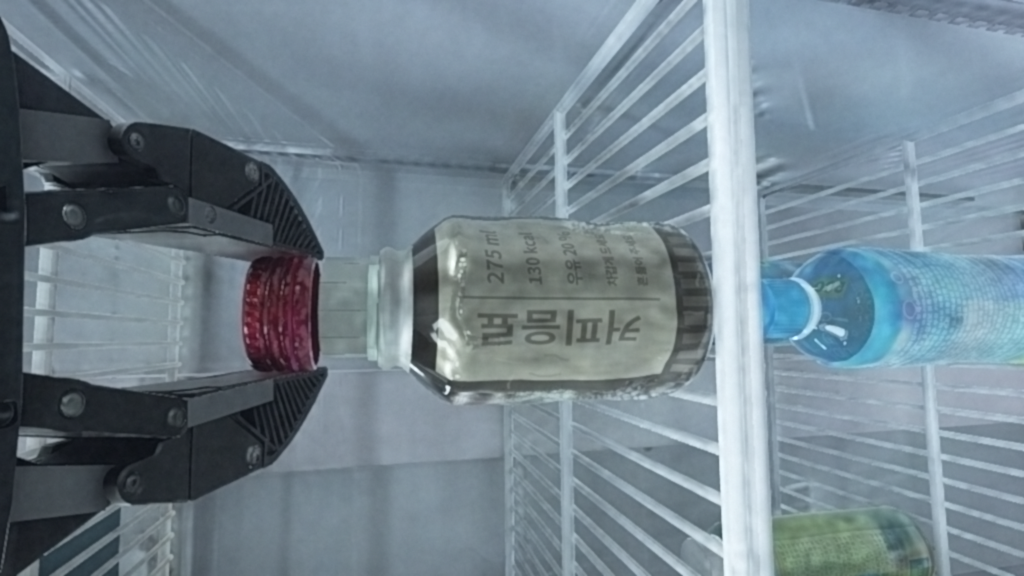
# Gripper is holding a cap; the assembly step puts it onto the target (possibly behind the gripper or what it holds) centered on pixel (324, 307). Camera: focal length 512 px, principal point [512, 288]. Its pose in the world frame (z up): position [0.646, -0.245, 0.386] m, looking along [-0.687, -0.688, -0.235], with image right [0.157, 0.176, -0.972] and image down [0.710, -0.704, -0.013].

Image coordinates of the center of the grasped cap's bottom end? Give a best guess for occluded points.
[317, 313]
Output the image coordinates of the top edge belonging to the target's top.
[325, 257]
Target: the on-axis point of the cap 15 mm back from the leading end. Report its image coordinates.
[268, 314]
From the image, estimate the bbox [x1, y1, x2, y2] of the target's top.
[318, 257, 330, 357]
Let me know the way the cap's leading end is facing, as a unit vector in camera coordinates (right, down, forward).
[0.97, 0.00, 0.26]
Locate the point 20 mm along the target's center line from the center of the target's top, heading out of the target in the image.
[258, 307]
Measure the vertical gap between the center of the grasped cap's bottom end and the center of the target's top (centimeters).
0.26 cm
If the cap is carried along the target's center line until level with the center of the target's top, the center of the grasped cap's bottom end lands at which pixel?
[326, 313]
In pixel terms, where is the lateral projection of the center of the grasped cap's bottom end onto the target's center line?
[316, 307]
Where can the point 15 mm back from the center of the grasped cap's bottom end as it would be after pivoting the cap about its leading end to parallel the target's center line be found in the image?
[269, 313]
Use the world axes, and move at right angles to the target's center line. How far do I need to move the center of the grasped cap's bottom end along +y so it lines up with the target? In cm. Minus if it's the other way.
0.39
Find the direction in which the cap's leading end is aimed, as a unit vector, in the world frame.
[-0.03, -0.01, -1.00]
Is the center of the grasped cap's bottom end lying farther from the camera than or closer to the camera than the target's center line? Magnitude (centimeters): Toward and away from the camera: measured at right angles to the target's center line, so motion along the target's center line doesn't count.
Unclear from this view: somewhere between 0.20 cm farther and 1.40 cm farther. A closer look or another angle would help.
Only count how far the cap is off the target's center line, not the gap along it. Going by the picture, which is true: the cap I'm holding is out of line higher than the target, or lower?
lower
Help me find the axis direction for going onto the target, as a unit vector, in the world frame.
[0.00, 0.00, -1.00]
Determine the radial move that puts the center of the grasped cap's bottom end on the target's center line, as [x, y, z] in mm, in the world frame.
[0.9, 3.9, 0.0]
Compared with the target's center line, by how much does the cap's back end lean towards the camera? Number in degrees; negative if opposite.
1.5
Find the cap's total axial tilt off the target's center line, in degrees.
1.7°
